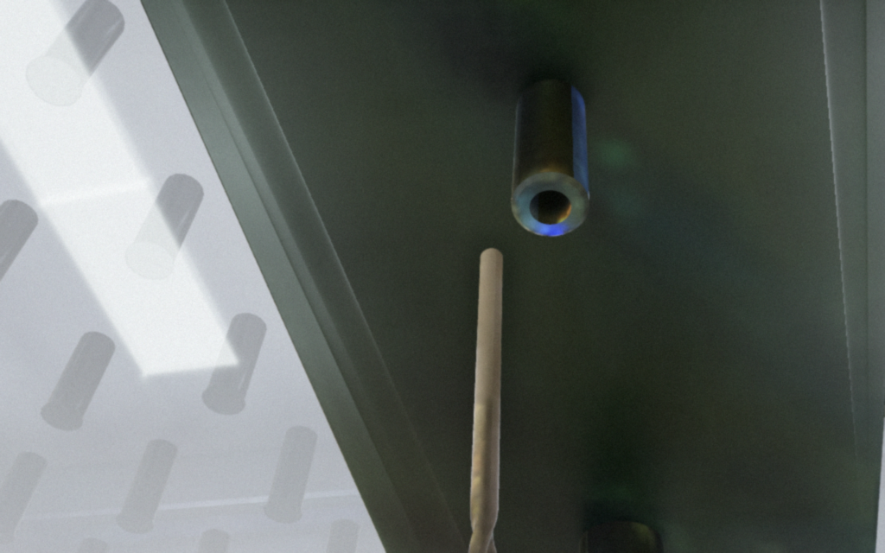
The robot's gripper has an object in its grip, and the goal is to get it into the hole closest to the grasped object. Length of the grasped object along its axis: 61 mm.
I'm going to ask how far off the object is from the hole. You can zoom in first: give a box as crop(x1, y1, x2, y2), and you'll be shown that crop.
crop(300, 103, 750, 553)
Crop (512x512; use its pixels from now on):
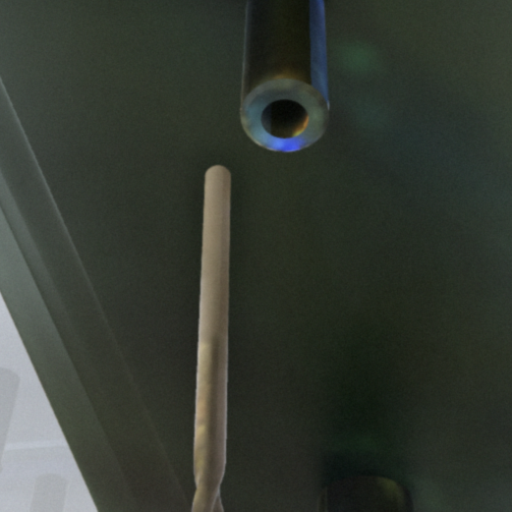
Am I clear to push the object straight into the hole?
No. Swing the object's back end 3.1° toward the camera, pivoting on its leading end. Shift the object 5.0 mm right and 4.7 mm toward the camera. Then slide it straight in.
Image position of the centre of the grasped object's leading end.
(218, 173)
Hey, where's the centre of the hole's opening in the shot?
(284, 119)
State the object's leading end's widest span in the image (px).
25 px
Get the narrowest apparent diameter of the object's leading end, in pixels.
19 px
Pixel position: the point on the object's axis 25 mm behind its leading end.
(210, 439)
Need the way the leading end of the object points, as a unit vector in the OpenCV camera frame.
[0.05, -0.69, 0.73]
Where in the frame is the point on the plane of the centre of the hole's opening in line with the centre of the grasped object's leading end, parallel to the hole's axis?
(218, 164)
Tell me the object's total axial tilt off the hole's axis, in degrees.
3.5°
